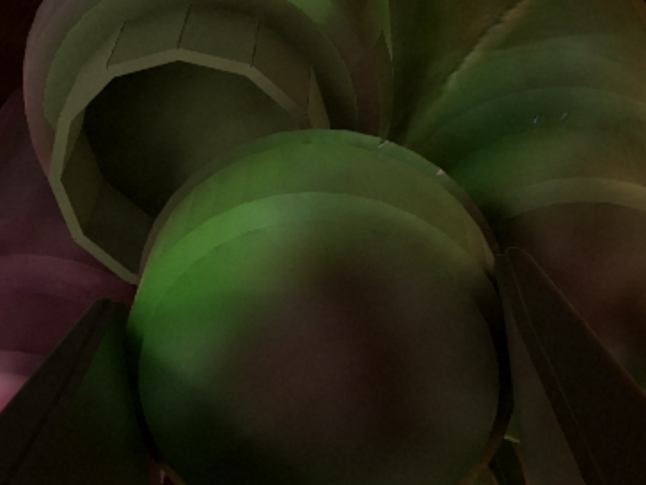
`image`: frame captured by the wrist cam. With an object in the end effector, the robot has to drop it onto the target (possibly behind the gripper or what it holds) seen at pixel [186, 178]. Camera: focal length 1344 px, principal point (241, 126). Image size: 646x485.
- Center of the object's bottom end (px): (320, 303)
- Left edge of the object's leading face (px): (137, 277)
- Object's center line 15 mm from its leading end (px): (317, 374)
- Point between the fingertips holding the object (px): (300, 298)
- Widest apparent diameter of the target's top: 279 px
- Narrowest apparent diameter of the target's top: 243 px
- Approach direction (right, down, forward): [0.07, -0.44, 0.90]
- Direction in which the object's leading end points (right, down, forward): [0.07, -0.33, 0.94]
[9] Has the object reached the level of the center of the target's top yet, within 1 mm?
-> No
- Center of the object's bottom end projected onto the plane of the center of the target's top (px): (323, 234)
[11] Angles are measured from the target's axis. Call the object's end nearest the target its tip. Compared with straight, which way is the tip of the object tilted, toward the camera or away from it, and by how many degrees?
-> Away from the camera, 7°
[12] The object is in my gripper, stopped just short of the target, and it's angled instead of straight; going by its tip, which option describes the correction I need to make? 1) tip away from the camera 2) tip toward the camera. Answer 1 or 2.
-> 2
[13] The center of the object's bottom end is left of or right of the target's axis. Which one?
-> Right
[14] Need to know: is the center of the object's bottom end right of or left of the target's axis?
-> Right
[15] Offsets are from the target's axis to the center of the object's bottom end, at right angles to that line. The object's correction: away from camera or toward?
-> Toward the camera.
